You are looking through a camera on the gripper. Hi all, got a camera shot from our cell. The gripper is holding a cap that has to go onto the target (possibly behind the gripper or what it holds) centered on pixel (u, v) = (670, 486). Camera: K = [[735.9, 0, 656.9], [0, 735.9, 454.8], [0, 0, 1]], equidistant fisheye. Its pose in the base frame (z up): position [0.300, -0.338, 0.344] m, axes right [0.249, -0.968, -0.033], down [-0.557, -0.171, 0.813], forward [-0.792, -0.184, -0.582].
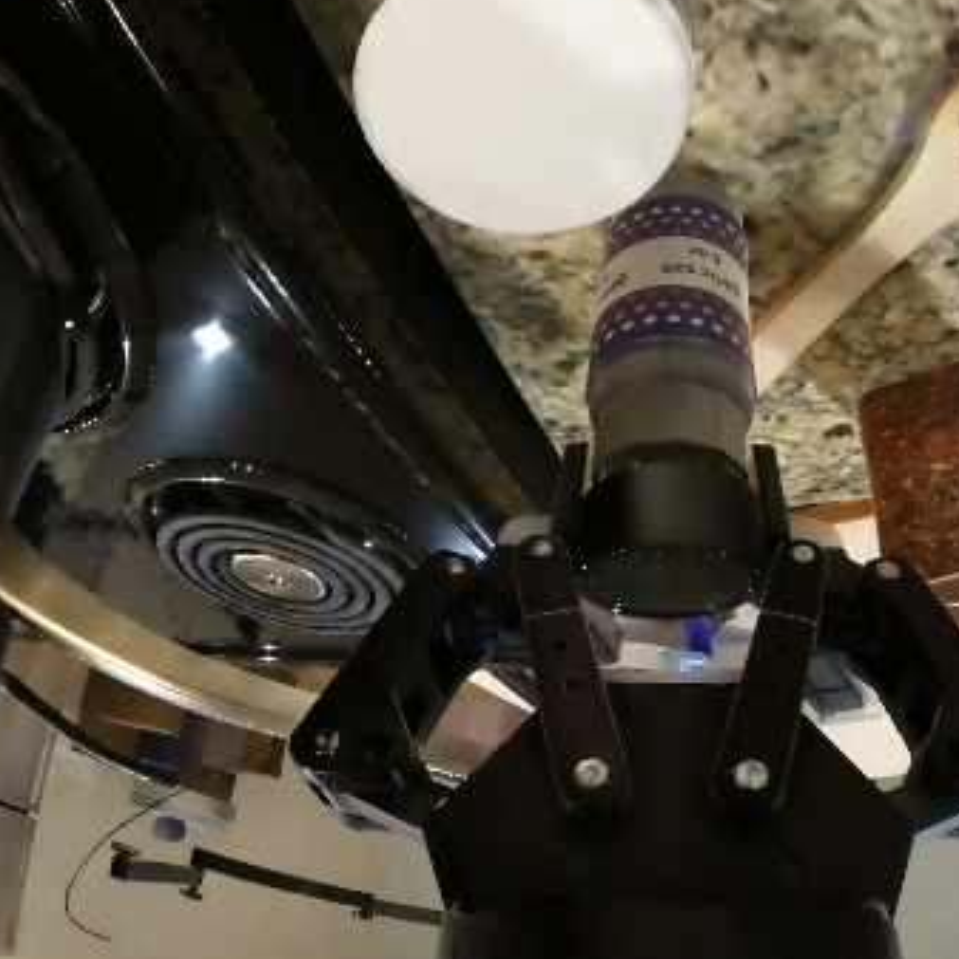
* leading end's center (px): (672, 509)
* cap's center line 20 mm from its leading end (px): (670, 584)
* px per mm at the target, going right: 4.1
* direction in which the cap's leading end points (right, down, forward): [0.03, -0.83, 0.56]
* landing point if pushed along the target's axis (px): (672, 489)
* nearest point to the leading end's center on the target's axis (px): (670, 506)
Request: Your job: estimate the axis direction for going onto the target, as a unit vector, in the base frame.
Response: [0.00, 0.00, -1.00]
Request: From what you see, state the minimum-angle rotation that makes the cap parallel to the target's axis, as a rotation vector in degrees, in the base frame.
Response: [-1, 1, 0]
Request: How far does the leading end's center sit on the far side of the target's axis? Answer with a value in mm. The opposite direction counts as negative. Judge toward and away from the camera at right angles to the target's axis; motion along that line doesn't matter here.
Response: +1.5
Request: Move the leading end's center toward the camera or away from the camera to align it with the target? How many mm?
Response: toward, 1.5 mm
